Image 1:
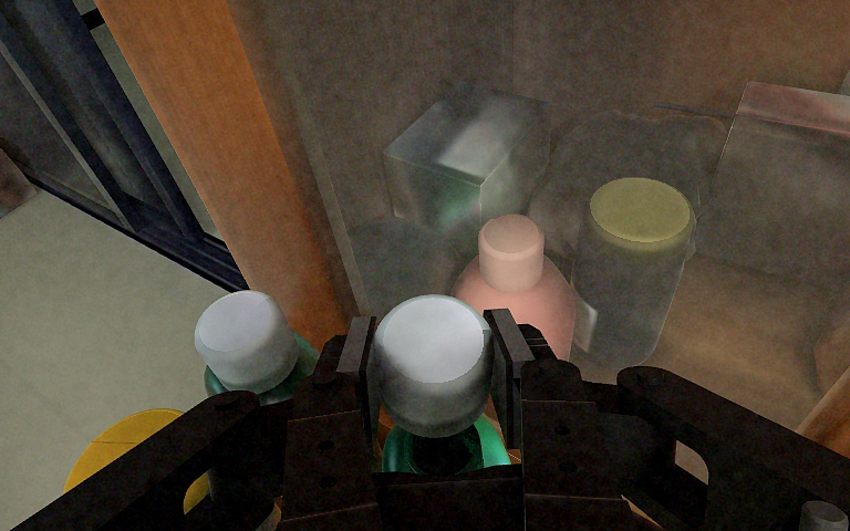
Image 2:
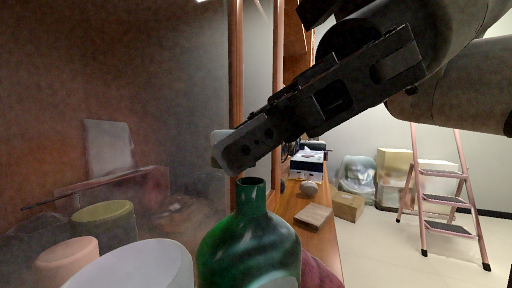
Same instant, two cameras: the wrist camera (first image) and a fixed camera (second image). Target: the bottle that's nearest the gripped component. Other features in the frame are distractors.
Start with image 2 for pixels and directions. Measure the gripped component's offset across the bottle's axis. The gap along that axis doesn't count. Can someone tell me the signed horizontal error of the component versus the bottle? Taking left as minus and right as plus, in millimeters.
-12 mm

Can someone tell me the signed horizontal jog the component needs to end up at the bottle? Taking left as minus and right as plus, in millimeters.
+12 mm

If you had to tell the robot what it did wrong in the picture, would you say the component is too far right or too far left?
I'd say it's too far left.

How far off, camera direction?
3 mm too close to the camera.

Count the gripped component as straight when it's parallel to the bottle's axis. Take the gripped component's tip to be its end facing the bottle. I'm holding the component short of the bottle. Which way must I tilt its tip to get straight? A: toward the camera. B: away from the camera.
B

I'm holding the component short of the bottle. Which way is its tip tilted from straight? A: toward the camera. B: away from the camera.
A
